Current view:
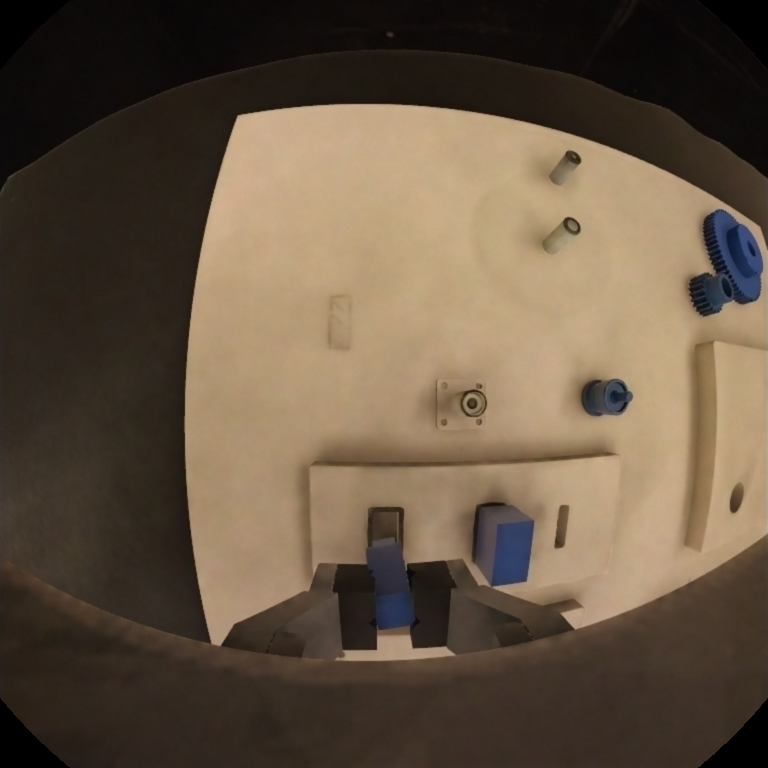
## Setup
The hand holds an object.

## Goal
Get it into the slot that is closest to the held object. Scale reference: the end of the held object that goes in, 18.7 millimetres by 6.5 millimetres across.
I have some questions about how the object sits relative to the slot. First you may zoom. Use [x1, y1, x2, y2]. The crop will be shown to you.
[300, 490, 450, 640]
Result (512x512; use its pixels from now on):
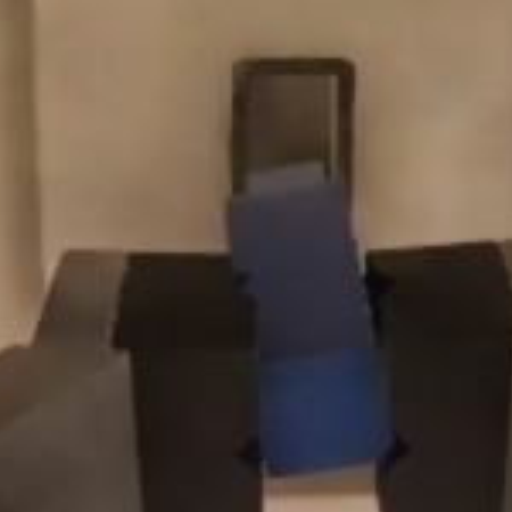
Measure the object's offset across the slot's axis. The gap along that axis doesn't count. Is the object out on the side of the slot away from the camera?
Yes
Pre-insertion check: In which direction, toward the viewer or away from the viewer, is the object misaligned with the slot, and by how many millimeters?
Away from the viewer, 3.8 mm
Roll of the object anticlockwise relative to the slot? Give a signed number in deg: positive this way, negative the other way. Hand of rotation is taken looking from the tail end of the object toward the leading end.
11
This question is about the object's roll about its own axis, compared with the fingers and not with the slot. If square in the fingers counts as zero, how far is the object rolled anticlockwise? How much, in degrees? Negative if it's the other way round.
10
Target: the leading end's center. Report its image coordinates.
(303, 259)
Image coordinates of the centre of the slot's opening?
(292, 172)
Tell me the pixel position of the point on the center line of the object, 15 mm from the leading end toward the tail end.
(312, 338)
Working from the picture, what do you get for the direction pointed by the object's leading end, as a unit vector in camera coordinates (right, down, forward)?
[-0.03, 0.10, 0.99]
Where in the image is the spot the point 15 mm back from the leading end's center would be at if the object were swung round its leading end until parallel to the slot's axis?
(312, 343)
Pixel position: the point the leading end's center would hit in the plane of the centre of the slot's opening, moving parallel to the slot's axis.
(298, 207)
